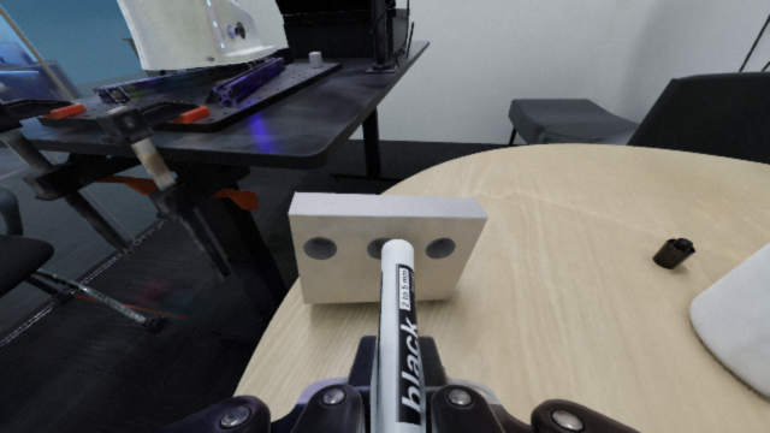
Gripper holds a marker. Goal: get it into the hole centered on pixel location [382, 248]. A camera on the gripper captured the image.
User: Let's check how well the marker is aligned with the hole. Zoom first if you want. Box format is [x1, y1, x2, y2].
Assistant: [300, 130, 540, 370]
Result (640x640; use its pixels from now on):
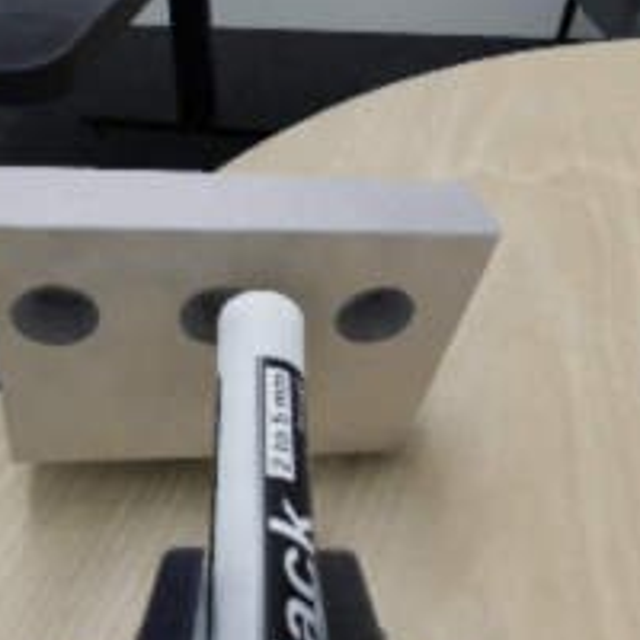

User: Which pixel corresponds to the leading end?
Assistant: (260, 319)

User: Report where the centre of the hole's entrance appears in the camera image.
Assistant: (220, 316)

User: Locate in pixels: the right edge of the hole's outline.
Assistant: (262, 310)

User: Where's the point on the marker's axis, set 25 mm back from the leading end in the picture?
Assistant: (261, 414)

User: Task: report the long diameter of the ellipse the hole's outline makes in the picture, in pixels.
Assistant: 84 px

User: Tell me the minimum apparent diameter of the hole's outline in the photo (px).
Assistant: 57 px

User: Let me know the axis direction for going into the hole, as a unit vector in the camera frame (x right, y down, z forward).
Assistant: [-0.10, -0.63, 0.77]

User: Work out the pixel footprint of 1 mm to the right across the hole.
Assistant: 4.0

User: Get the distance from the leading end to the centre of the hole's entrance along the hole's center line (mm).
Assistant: 12.9 mm

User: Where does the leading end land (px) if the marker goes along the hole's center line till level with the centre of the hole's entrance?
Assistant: (253, 279)

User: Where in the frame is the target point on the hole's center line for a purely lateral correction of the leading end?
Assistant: (226, 357)

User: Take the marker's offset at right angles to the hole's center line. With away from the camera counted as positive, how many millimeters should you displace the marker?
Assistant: 10.9 mm

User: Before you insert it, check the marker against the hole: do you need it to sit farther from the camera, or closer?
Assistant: Farther
